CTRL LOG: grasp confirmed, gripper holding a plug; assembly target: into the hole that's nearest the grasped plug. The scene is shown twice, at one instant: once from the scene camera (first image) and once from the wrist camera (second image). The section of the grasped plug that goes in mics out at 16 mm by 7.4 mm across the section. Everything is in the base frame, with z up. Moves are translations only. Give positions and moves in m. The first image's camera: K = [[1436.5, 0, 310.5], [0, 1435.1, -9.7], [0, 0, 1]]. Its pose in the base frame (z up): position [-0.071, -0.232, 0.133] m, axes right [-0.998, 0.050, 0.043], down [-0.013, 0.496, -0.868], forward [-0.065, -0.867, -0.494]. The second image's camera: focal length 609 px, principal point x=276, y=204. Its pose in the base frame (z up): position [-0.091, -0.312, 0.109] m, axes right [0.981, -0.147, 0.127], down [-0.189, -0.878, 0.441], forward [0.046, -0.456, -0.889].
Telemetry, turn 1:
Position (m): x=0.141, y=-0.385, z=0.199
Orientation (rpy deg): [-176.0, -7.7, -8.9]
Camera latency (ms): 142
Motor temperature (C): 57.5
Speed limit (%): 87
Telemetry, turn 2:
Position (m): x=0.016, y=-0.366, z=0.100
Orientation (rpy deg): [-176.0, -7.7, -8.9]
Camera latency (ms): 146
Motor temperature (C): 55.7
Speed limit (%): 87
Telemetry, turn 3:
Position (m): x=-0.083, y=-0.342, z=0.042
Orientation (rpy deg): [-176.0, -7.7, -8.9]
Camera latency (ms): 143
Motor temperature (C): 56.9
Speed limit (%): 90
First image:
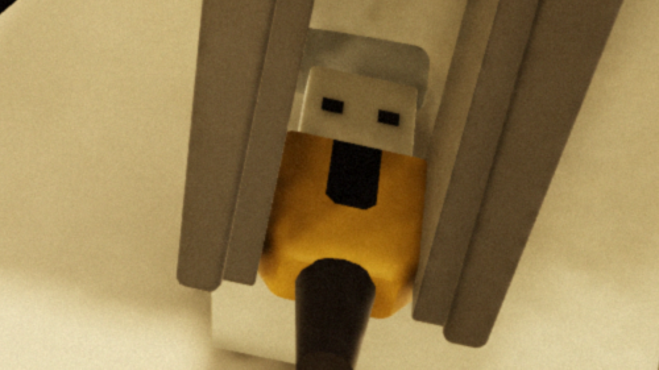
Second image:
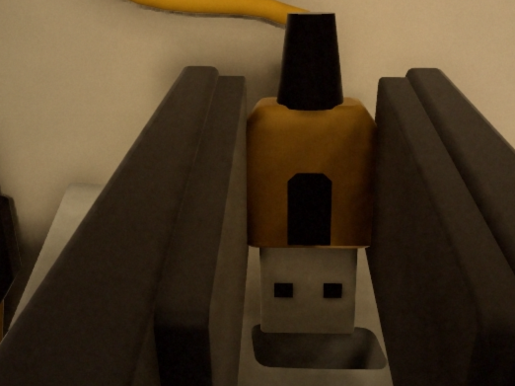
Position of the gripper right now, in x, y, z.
x=-0.083, y=-0.342, z=0.042
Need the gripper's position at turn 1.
x=0.141, y=-0.385, z=0.199
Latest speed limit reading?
90%
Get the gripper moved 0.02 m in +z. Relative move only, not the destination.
x=0.000, y=0.000, z=0.020
